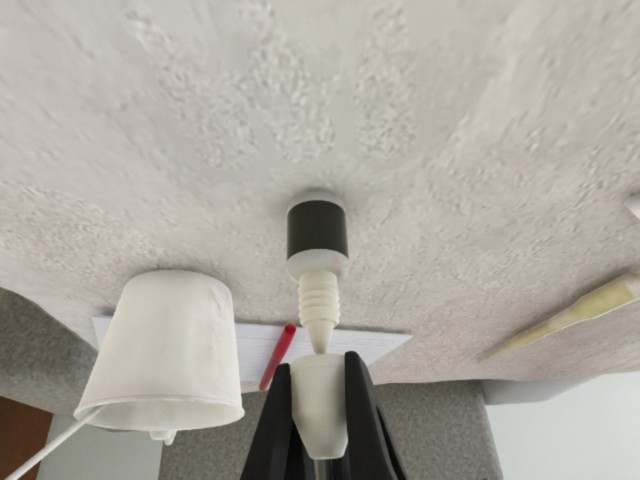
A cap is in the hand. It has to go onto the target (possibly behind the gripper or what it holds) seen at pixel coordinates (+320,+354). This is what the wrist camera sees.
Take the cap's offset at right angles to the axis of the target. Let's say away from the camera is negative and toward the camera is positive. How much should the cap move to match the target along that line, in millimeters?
-1.7 mm
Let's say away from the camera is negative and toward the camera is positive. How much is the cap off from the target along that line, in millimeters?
+1.7 mm
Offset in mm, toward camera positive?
1.7 mm
